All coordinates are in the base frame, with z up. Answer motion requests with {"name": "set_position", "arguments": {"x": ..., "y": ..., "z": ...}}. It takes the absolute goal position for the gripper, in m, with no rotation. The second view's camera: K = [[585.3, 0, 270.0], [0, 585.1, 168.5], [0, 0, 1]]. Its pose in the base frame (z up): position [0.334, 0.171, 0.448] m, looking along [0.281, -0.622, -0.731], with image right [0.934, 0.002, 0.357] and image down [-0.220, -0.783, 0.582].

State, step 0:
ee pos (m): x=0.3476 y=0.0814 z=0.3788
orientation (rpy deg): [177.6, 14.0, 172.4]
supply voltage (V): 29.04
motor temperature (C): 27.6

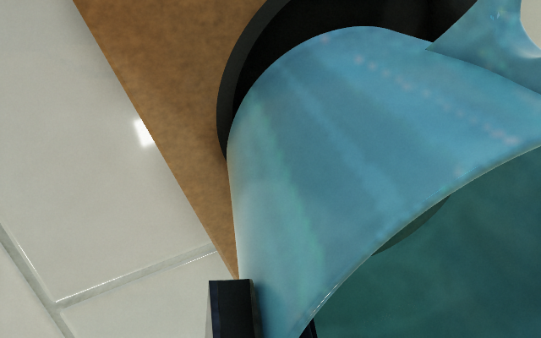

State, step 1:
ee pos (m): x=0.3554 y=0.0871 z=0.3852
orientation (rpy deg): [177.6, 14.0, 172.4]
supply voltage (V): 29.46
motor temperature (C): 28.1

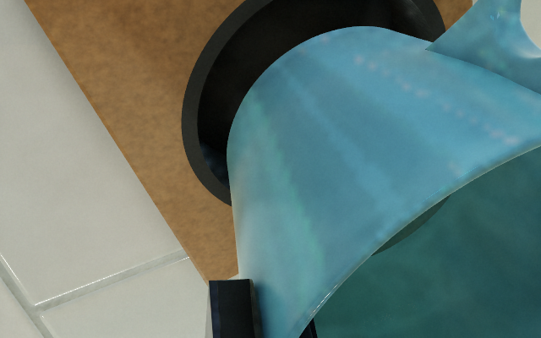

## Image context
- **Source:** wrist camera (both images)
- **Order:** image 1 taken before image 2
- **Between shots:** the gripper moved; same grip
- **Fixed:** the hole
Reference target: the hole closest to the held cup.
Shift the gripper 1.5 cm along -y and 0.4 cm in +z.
{"name": "set_position", "arguments": {"x": 0.3554, "y": 0.0721, "z": 0.3892}}
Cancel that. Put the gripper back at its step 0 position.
{"name": "set_position", "arguments": {"x": 0.3476, "y": 0.0814, "z": 0.3788}}
